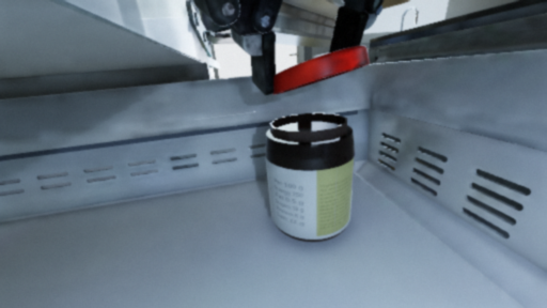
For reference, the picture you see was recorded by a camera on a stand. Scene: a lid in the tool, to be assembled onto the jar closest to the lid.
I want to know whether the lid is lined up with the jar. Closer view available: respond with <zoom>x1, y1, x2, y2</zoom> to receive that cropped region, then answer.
<zoom>240, 10, 430, 200</zoom>
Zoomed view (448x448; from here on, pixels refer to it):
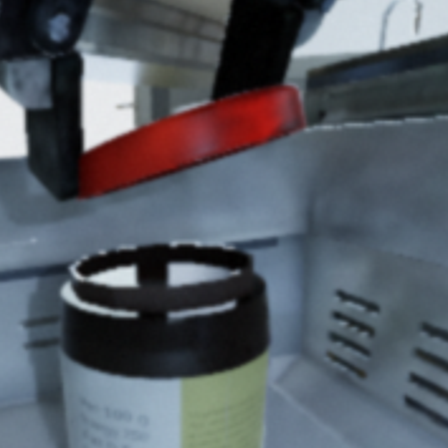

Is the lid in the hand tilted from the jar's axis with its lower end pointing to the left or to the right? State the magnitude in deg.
13 degrees right

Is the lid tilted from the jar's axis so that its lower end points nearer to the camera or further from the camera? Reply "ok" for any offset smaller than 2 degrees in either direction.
Nearer
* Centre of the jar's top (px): [159, 260]
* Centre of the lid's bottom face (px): [184, 167]
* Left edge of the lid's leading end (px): [79, 201]
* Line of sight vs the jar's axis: 77 degrees
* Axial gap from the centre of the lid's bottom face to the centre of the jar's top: 27.6 mm
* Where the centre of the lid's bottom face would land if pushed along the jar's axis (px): [184, 262]
